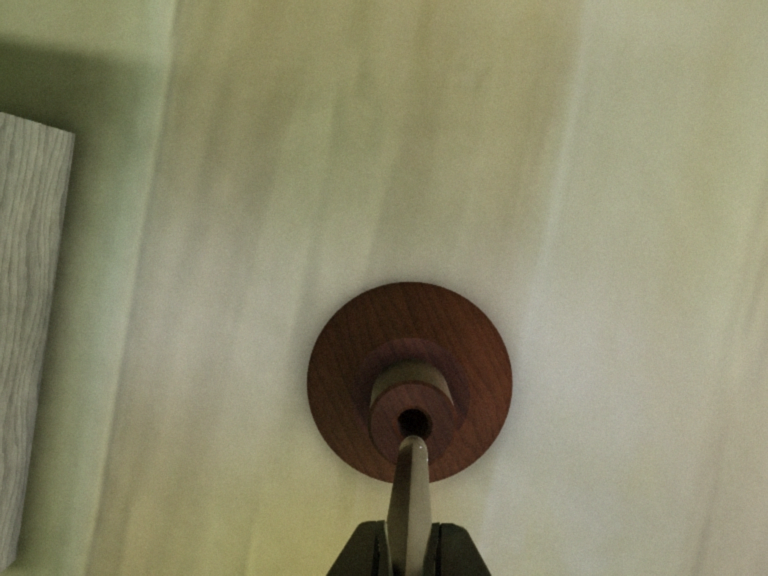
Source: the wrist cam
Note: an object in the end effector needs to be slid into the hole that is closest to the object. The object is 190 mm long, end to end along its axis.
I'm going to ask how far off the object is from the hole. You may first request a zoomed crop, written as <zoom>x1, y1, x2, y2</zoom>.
<zoom>320, 350, 470, 500</zoom>
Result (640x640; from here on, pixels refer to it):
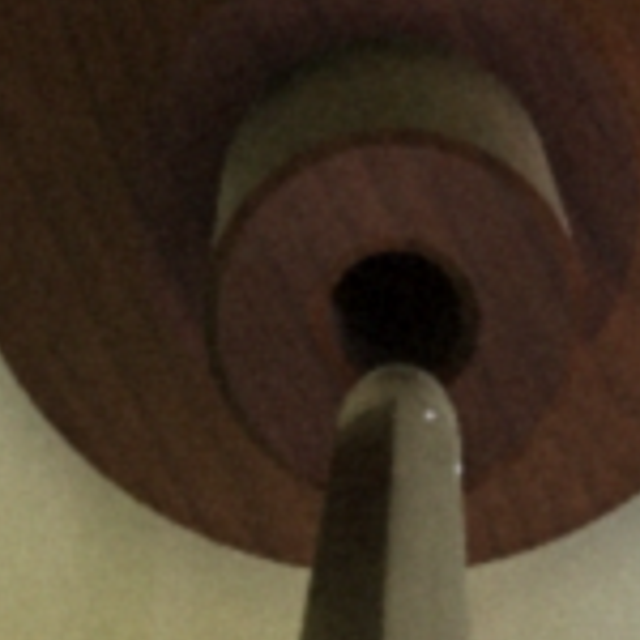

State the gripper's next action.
Swing the object's tail end 8° down in the image, pivoting on its leading end. Shift the object 3 mm up in the image. Then guide it straight in.
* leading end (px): (398, 414)
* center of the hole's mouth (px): (395, 321)
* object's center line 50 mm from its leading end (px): (391, 567)
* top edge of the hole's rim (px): (395, 245)
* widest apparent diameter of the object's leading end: 107 px
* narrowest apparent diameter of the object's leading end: 104 px
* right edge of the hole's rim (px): (472, 321)
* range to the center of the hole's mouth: 22.6 cm
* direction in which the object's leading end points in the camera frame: [0.04, 0.06, 1.00]

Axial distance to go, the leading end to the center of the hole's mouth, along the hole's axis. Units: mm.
Hard to tell from nearly end-on: roughly 0 to 21 mm. A look from the side would help.
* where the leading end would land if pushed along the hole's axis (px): (394, 361)
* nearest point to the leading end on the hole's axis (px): (399, 371)
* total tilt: 8°
